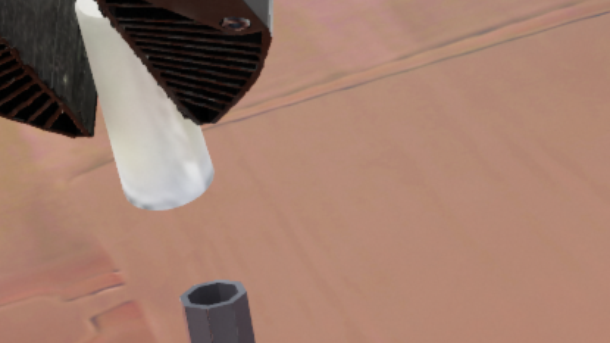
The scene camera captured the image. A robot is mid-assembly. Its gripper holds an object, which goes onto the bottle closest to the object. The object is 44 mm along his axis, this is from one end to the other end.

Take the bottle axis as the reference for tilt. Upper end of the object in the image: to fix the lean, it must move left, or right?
right

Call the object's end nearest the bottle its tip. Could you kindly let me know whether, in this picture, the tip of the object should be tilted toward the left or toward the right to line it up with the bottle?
The tip should be tilted toward the left.

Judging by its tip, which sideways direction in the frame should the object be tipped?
Left

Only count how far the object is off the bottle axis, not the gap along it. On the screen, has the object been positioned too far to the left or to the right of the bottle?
It has been positioned too far to the left.

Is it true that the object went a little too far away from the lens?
No

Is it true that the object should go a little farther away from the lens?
Yes

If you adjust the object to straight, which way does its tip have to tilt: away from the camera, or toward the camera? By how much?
Toward the camera, 14 degrees
